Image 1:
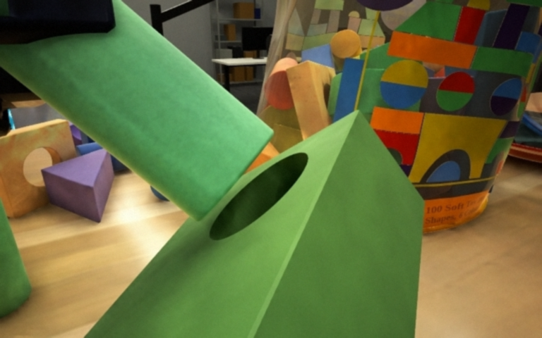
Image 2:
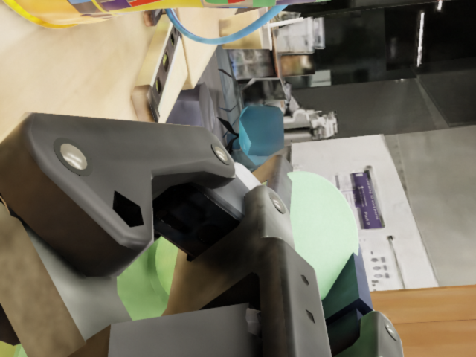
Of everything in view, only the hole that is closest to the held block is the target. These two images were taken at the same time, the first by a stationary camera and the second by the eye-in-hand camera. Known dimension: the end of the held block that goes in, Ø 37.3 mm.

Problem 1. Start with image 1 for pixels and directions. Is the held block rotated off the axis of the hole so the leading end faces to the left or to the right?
right
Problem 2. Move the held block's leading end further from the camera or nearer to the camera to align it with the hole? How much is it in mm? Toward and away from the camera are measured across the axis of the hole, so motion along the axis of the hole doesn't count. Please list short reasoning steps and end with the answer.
Image 1: leading end at (237, 176), hole at (257, 193)
Image 2: leading end at (198, 260), hole at (189, 262)
Let g be the gap along the axis, d the offset away from image 1's camera, and s the offset to the right in image 1
s ≈ -1.4 mm
In image 1 it looks 8.2 mm out along the axis: 0.97 g + 0.26 d = 8.2
In image 2 it looks -0.4 mm across the axis (down is positive): -0.91 d - 0.41 s = -0.4
Solving: g = 8.2 mm, d = 1.1 mm
Answer: nearer, 1.1 mm
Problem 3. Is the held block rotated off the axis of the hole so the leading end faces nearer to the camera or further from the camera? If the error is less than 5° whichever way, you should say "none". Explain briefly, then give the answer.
If it were straight, the held block would be seen about 80° from end-on
It's seen about 87° from end-on
Its back end leans 87 - 80 = 7° further from the camera, so its leading end points nearer to the camera
Answer: nearer
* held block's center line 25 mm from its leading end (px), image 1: (175, 124)
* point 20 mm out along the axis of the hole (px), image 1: (216, 145)
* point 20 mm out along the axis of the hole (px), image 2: (221, 259)
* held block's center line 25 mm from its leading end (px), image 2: (229, 253)
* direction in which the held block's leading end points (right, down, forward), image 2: [-0.50, 0.22, 0.84]
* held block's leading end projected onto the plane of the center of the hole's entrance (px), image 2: (186, 261)
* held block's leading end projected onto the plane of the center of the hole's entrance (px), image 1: (253, 195)
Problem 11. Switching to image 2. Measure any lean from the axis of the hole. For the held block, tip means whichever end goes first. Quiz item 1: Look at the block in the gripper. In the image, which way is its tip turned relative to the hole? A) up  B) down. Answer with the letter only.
B
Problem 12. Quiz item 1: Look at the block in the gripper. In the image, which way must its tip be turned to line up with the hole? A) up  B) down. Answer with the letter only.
A
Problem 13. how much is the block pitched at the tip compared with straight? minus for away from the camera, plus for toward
-11°
